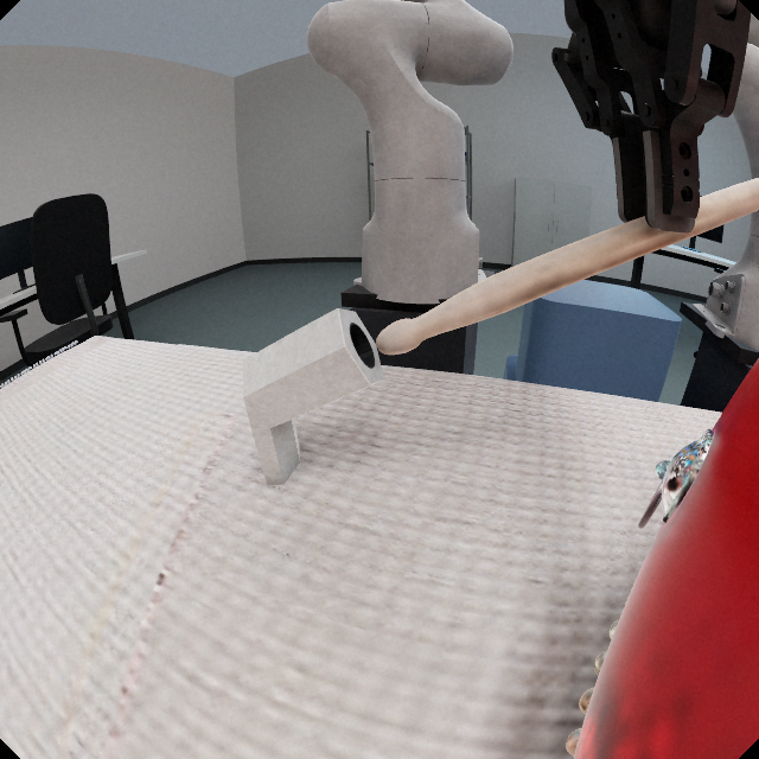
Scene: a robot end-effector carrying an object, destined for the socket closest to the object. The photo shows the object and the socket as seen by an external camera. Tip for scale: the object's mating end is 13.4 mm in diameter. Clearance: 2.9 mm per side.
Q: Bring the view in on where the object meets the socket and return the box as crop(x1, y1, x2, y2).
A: crop(310, 240, 520, 450)
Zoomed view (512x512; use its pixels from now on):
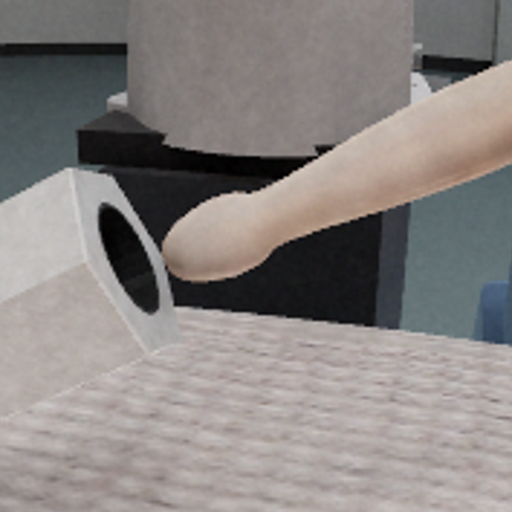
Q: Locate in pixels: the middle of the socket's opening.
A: [129, 257]
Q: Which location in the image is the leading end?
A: [166, 262]
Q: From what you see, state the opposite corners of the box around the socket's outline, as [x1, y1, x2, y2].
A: [99, 206, 157, 310]
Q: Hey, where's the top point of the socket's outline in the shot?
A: [104, 205]
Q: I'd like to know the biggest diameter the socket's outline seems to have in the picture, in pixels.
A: 113 px
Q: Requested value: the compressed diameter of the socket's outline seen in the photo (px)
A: 36 px
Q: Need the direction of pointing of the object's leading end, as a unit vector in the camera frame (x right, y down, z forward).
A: [-0.89, 0.37, 0.28]
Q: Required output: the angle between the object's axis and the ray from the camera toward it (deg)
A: 75.3°
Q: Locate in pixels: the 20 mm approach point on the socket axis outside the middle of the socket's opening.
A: [237, 207]
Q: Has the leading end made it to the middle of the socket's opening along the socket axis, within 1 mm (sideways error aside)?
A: no
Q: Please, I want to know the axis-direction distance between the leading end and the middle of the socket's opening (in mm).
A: 5.2 mm
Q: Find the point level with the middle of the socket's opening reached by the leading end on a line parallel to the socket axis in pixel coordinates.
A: [138, 274]
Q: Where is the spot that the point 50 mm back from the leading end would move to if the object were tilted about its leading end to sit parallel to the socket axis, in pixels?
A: [448, 135]
